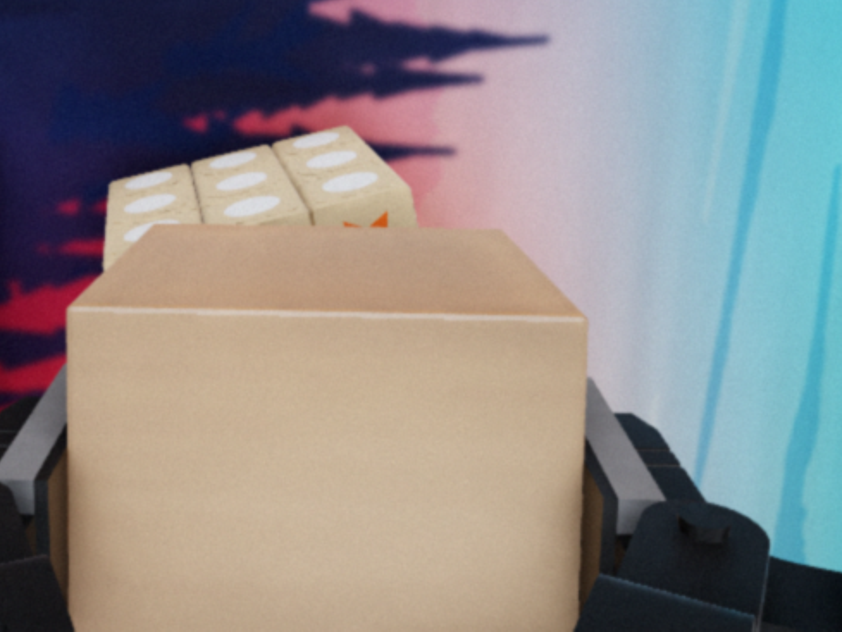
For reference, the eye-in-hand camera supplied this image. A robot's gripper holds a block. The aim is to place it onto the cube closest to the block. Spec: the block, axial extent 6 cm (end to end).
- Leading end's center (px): (324, 397)
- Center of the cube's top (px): (291, 366)
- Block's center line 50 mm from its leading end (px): (322, 526)
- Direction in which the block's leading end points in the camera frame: [0.05, -0.08, 1.00]
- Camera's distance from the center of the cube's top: 19.7 cm
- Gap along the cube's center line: 10.8 mm
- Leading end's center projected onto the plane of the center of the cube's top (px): (313, 371)
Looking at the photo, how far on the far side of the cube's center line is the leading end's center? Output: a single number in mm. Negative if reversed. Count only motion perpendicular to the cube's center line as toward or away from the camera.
2.5
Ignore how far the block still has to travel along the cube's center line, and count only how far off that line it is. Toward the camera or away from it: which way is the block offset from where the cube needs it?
Away
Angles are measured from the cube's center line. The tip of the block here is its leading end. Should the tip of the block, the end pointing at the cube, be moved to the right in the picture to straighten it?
No
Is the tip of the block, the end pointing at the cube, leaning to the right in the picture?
Yes
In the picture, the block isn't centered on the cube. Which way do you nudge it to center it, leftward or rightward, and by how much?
Leftward, 3.6 mm
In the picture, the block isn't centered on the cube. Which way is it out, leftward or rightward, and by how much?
Rightward, 3.6 mm
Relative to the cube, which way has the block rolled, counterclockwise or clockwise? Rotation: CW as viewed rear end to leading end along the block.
Clockwise
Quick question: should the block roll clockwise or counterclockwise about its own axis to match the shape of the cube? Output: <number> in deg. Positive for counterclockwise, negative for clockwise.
13
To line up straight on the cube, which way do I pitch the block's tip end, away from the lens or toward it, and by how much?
Toward the lens, 11°
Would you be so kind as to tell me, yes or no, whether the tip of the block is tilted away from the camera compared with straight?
Yes
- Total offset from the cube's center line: 4.3 mm
